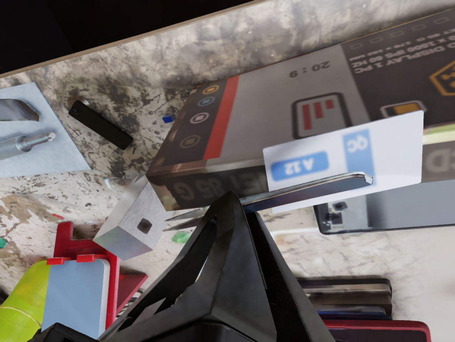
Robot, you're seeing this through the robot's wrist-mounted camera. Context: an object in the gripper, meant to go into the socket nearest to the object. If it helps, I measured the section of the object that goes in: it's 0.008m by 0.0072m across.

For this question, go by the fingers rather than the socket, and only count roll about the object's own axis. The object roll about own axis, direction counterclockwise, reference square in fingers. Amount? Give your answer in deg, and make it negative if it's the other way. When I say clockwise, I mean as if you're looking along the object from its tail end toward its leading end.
19
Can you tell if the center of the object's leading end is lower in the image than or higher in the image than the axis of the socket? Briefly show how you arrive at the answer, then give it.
Leading end at (163, 225), socket at (144, 225)
Gap along the axis ≈ 17.8 mm
Pushed straight in, it lands at (151, 231)
Its miss has a component of 7.9 px down in the image
Scale that way ≈ 1.37 px/mm
Offset = 7.9 / 1.37 = 5.8 mm
Final answer: Lower
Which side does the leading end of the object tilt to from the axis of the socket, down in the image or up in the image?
Up
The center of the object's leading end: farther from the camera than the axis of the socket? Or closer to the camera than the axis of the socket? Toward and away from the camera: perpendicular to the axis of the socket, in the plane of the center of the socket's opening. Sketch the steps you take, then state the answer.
Leading end at (163, 225), socket at (144, 225)
Gap along the axis ≈ 17.8 mm
Pushed straight in, it lands at (151, 231)
Its miss has a component of 4.2 px farther from the camera
Scale that way ≈ 1.26 px/mm
Offset = 4.2 / 1.26 = 3.3 mm
Final answer: Farther
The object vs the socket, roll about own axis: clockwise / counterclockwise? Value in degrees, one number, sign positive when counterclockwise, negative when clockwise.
22
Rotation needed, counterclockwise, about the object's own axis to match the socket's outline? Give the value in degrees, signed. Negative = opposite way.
-22
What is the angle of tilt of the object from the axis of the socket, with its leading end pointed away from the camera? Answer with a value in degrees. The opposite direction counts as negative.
7
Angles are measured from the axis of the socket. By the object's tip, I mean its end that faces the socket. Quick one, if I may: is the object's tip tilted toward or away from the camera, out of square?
Away
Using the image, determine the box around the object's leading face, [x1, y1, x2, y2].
[162, 220, 165, 231]
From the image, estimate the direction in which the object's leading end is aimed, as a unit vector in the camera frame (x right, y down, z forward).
[-0.59, 0.25, 0.77]
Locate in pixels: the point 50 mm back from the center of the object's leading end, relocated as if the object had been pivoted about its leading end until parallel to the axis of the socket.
(206, 206)
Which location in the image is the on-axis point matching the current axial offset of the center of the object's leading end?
(156, 220)
